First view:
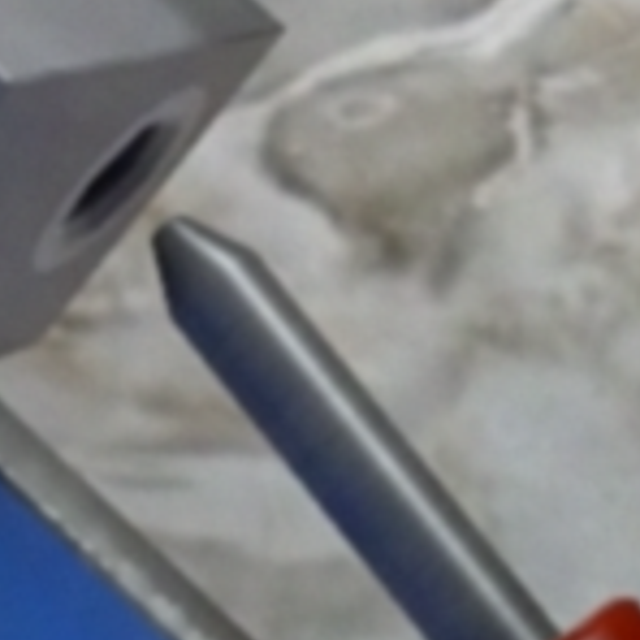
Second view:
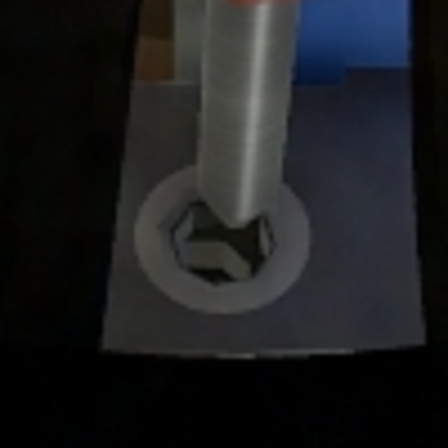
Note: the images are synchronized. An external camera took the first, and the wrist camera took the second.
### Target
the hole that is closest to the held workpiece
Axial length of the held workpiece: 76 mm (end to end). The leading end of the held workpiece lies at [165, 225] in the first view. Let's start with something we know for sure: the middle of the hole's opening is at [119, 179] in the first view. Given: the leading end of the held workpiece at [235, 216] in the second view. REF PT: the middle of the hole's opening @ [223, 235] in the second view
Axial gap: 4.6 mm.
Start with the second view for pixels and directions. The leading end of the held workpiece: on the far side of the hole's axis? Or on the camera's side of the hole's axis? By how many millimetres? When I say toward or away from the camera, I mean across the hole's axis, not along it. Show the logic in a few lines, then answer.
The second view: leading end at [235, 216], hole at [223, 235]
The first view: leading end at [165, 225], hole at [119, 179]
Let g be the gap along the axis, d the offset away from the second view's camera, and s the offset to the right in the second view
s ≈ 1.0 mm
In the second view it looks 1.8 mm out along the axis: 0.42 g + 0.91 d - 0.01 s = 1.8
In the first view it looks 4.2 mm out along the axis: 0.97 g + 0.06 d - 0.22 s = 4.2
Solving: g = 4.6 mm, d = -0.1 mm
Answer: Camera's side, 0.1 mm
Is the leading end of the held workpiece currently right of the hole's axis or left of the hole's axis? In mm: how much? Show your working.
Leading end at [235, 216], hole at [223, 235]
Gap along the axis ≈ 4.6 mm
Pushed straight in, it lands at [234, 236]
Its miss has a component of 11.3 px right
Scale that way ≈ 10.98 px/mm
Offset = 11.3 / 10.98 = 1.0 mm
Answer: Right, 1.0 mm
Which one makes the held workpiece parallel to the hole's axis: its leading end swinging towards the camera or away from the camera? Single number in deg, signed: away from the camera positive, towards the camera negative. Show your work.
Leading end at [235, 216]
20 mm back along its center line: [247, 76]
If it were straight, that would be at [244, 107]
The difference has a component of 32.9 px away from the camera
At about 10.7 px/mm, that's 32.9 / 10.7 = 3.1 mm
Its tail end leans asin(3.1 / 20) = 9° that way, so its leading end points towards the camera
Answer: 9
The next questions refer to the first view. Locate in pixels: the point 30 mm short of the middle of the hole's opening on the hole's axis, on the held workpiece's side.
[457, 491]
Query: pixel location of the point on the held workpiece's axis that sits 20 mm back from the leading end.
[358, 467]
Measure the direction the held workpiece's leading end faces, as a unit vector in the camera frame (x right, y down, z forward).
[-0.63, -0.76, 0.18]
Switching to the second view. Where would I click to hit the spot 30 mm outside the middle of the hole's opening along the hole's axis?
[233, 70]
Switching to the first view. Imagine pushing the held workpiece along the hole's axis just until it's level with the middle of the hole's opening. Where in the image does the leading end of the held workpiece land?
[114, 178]
